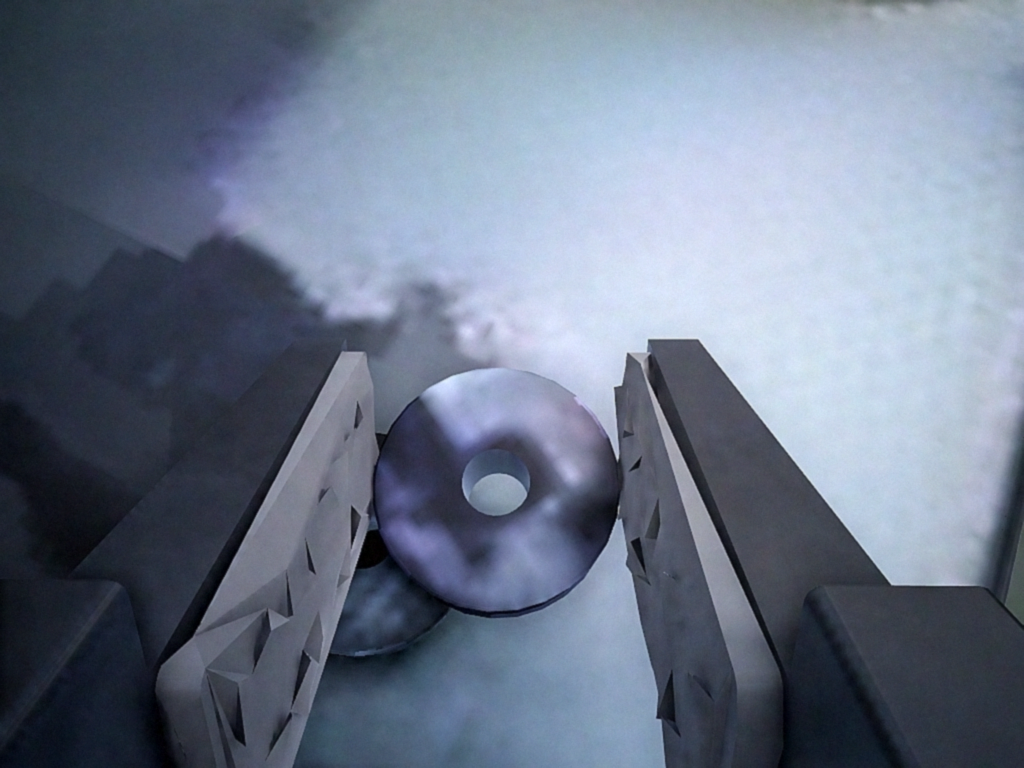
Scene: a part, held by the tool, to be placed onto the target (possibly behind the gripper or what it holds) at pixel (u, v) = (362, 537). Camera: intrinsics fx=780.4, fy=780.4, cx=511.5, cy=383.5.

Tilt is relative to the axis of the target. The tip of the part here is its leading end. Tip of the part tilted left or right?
Right
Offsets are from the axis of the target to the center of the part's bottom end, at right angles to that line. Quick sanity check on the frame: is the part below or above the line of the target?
Above
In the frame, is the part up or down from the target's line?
It's up from the line in the frame.
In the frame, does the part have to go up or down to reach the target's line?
It has to go down in the frame.
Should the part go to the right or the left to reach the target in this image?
The left
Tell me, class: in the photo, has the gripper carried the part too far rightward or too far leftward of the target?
It has carried it too far rightward.
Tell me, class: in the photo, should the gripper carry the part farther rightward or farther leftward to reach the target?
It should carry it farther leftward.
